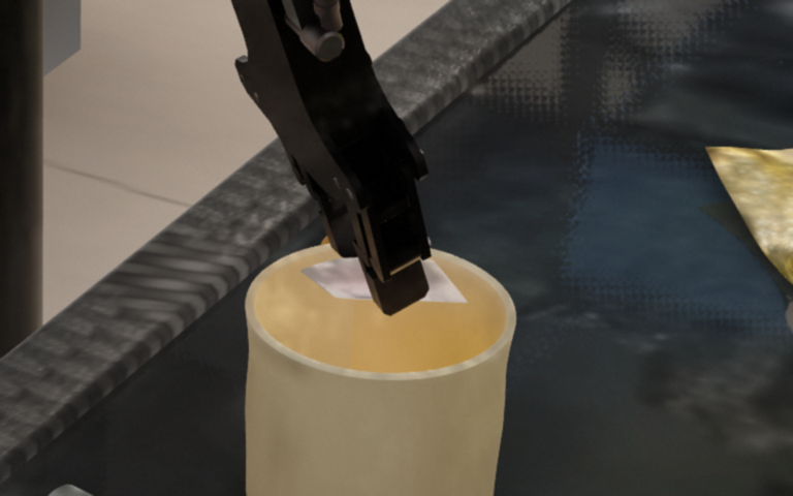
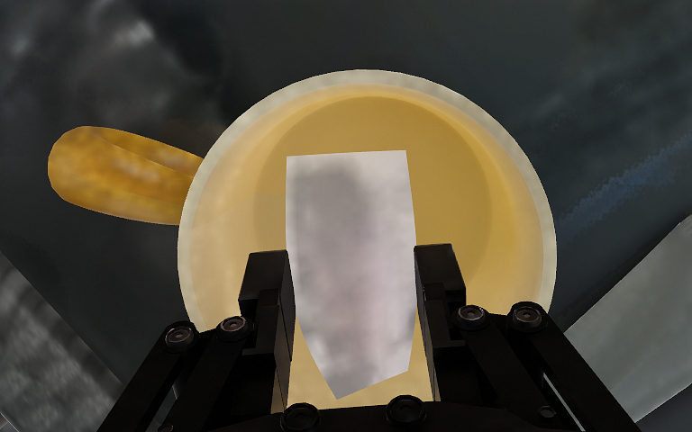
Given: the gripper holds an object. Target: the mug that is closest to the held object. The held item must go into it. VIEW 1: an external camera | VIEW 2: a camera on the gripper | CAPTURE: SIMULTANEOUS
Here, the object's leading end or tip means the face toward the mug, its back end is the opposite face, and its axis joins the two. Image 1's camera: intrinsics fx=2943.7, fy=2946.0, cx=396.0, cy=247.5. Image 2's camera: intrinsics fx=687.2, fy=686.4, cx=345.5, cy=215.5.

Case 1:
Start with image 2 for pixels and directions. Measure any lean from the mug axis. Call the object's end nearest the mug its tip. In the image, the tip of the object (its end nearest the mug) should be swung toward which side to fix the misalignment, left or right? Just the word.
right
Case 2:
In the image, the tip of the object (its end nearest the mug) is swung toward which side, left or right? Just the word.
left
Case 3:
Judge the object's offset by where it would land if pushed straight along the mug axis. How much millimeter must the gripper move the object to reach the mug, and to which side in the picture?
2.2 mm to the right
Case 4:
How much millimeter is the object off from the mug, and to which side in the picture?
2.2 mm to the left
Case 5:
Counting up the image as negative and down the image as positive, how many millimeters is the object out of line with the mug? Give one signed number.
+4.4 mm
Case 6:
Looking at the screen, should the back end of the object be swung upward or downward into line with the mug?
downward
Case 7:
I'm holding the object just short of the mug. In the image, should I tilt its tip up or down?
Up
